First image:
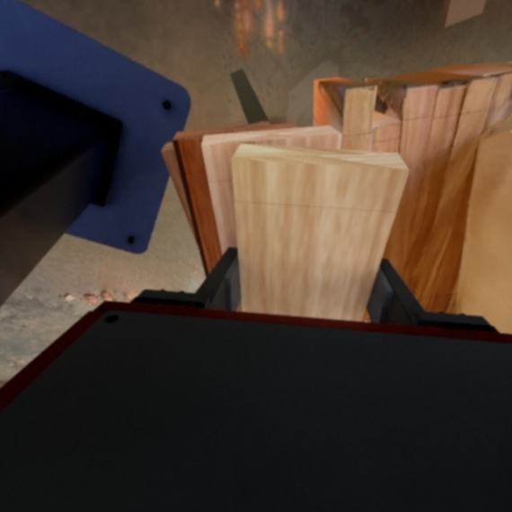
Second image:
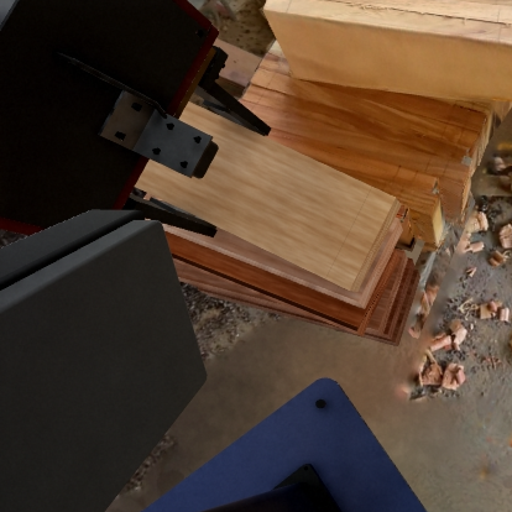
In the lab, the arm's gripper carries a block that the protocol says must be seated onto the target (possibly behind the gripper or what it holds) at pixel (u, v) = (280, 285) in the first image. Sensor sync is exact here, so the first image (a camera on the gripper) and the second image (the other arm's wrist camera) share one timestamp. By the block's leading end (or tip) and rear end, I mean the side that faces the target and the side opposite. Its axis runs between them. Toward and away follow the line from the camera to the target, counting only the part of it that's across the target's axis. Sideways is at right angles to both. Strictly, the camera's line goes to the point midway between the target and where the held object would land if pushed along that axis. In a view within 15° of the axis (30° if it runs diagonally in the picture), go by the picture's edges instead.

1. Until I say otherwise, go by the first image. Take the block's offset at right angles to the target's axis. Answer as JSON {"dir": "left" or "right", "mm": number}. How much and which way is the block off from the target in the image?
{"dir": "right", "mm": 11.9}
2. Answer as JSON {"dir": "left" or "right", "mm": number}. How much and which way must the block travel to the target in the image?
{"dir": "left", "mm": 11.9}
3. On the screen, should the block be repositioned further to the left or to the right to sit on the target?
It should be repositioned further to the left.
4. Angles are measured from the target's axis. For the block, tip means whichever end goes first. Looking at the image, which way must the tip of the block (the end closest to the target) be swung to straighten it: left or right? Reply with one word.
left
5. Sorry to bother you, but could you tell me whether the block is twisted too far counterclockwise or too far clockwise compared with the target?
Clockwise
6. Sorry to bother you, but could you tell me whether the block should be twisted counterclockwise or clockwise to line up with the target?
Counterclockwise
